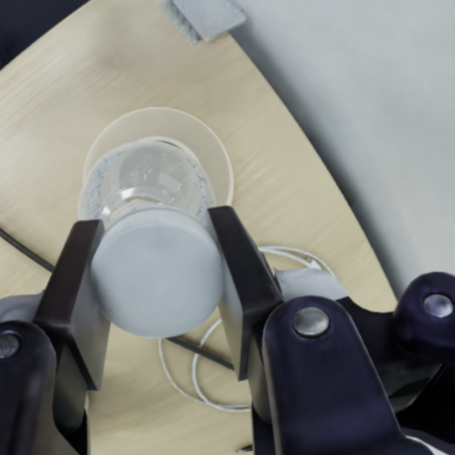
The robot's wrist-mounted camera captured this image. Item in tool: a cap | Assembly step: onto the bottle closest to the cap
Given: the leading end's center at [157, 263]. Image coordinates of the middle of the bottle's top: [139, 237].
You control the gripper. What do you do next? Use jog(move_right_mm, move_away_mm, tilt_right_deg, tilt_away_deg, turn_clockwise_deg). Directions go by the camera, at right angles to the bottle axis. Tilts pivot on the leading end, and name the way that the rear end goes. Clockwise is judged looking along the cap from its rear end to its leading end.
jog(-5.9, 3.0, 0, 0, 0)

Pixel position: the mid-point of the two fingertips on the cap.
[157, 245]

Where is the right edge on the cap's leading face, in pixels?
[218, 270]

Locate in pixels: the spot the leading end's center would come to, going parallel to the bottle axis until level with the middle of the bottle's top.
[159, 231]

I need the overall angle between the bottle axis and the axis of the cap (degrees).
1°
